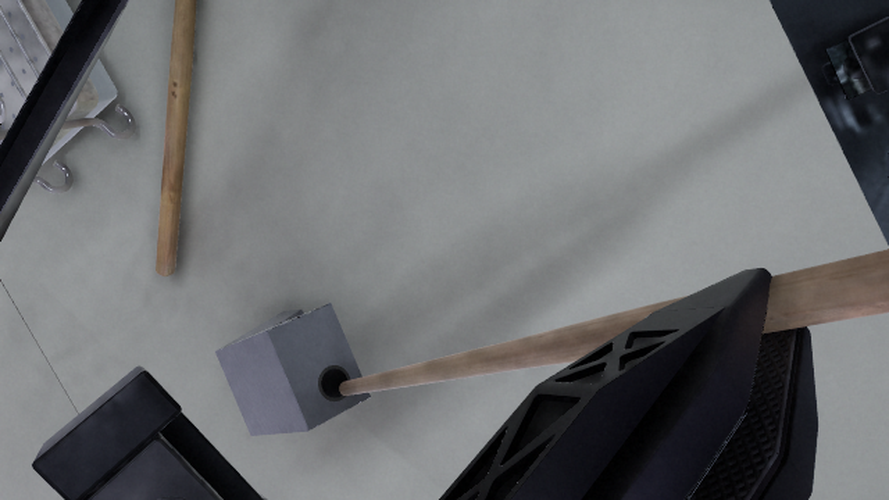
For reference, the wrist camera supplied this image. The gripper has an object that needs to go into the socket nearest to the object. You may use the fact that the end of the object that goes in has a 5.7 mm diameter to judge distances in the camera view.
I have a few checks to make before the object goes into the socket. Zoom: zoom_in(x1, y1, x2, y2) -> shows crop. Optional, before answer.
zoom_in(270, 300, 410, 440)
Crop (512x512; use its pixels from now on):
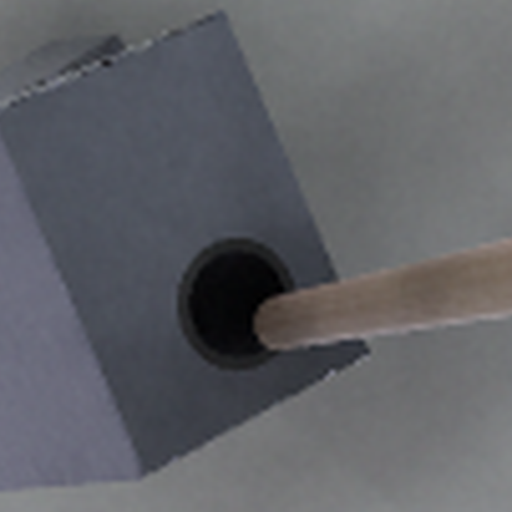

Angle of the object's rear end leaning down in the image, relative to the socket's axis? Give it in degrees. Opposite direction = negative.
0

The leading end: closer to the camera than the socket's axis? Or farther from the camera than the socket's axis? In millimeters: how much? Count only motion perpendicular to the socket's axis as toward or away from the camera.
Farther, 1.8 mm

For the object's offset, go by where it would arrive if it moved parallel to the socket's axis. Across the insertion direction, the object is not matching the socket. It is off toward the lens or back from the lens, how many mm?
Back from the lens, 1.8 mm.

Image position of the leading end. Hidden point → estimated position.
[276, 323]

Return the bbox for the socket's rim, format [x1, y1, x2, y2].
[189, 250, 285, 357]

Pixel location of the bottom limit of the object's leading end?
[280, 349]

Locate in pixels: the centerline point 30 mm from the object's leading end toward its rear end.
[432, 292]

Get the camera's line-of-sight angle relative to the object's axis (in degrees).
26°

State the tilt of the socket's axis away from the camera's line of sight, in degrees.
26°

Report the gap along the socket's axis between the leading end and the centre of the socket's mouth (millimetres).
3.5 mm

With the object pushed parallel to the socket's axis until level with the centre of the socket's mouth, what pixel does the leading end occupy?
[259, 326]

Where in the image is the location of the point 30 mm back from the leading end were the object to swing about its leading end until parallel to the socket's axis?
[434, 294]

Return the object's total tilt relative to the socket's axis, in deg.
1°
